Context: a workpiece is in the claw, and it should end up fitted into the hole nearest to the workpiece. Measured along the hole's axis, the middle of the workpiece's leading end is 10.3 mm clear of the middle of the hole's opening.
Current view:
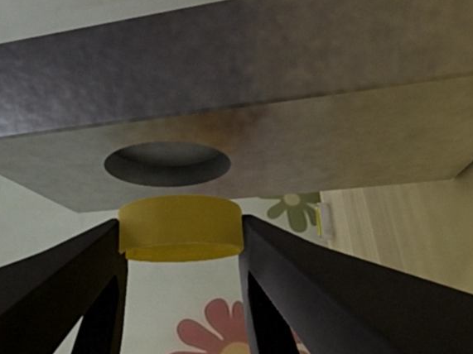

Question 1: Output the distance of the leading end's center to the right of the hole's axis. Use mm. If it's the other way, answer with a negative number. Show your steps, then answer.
Leading end at (179, 210), hole at (168, 167)
Gap along the axis ≈ 10.3 mm
Pushed straight in, it lands at (178, 170)
Its miss has a component of 10.7 px to the right
Scale that way ≈ 4.14 px/mm
Offset = 10.7 / 4.14 = 2.6 mm
So: 2.6

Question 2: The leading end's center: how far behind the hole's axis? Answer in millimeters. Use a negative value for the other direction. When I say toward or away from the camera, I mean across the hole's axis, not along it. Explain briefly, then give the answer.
Leading end at (179, 210), hole at (168, 167)
Gap along the axis ≈ 10.3 mm
Pushed straight in, it lands at (178, 170)
Its miss has a component of 2.7 px away from the viewer
Scale that way ≈ 1.47 px/mm
Offset = 2.7 / 1.47 = 1.8 mm
So: 1.8

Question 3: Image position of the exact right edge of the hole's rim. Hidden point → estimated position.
(230, 166)

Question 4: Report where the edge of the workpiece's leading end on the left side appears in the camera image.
(117, 212)

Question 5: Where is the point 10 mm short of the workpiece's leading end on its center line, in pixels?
(180, 252)

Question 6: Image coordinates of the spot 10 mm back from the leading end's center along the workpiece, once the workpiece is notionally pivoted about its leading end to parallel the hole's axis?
(180, 252)
